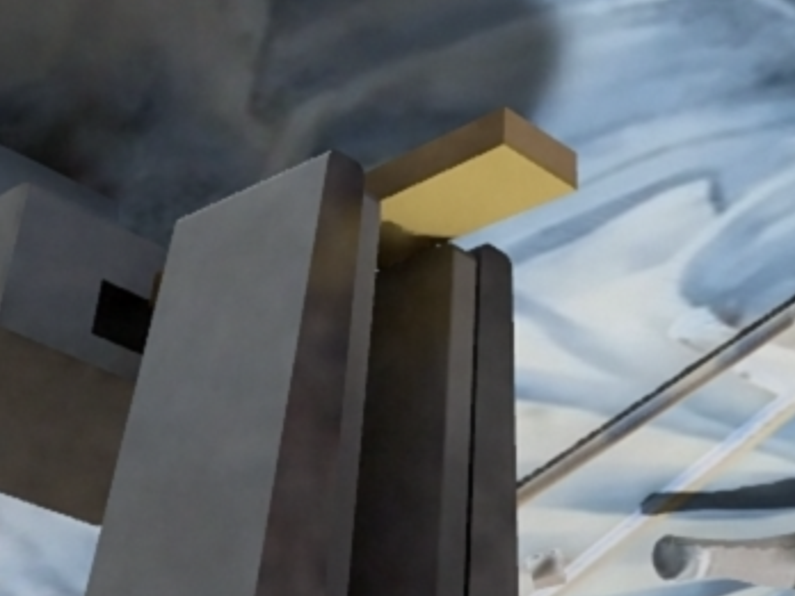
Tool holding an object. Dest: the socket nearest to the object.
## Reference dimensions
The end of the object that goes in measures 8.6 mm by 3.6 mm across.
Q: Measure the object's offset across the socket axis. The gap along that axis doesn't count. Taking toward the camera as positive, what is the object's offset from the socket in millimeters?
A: -3.1 mm
